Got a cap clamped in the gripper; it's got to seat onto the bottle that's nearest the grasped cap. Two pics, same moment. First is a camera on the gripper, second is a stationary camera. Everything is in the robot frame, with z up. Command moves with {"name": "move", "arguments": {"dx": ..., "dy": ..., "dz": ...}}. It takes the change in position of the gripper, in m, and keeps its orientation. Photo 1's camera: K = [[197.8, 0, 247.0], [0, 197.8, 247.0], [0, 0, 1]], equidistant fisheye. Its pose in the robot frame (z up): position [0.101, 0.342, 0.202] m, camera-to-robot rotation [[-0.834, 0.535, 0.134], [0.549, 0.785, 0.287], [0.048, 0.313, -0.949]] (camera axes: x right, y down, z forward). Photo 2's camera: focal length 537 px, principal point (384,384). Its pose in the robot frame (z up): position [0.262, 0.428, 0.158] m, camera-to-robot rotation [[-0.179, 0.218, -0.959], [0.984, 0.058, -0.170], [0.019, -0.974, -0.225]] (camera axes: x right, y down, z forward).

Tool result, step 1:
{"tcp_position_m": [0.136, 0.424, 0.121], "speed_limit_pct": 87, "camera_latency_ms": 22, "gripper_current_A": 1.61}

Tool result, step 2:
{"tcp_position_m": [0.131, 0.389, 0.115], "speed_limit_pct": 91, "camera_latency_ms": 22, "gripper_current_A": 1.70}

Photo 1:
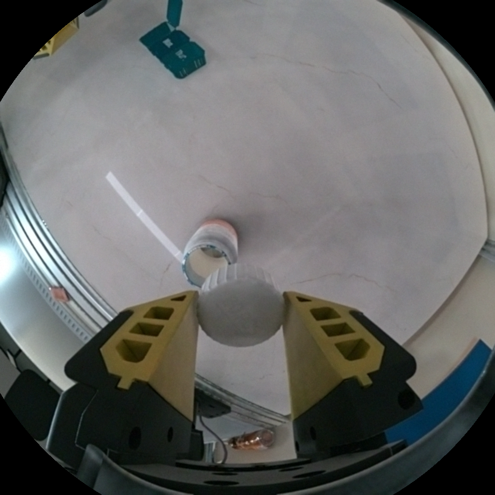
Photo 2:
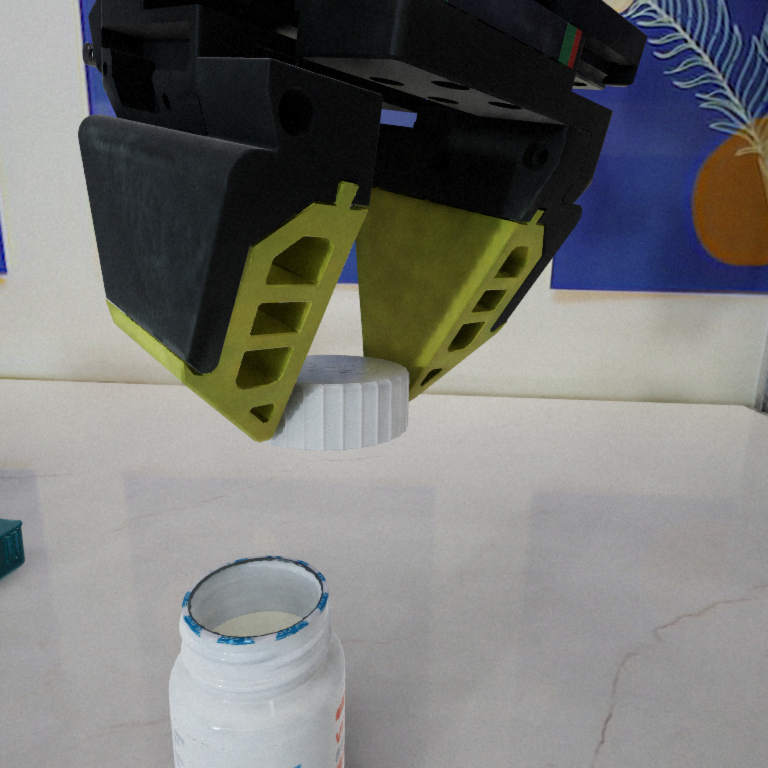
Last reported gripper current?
1.70 A

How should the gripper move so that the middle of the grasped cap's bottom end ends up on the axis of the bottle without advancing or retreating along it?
{"name": "move", "arguments": {"dx": 0.019, "dy": -0.013, "dz": 0.000}}

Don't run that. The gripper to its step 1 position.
{"name": "move", "arguments": {"dx": 0.005, "dy": 0.035, "dz": 0.006}}

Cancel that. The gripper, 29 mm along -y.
{"name": "move", "arguments": {"dx": 0.000, "dy": -0.029, "dz": 0.000}}
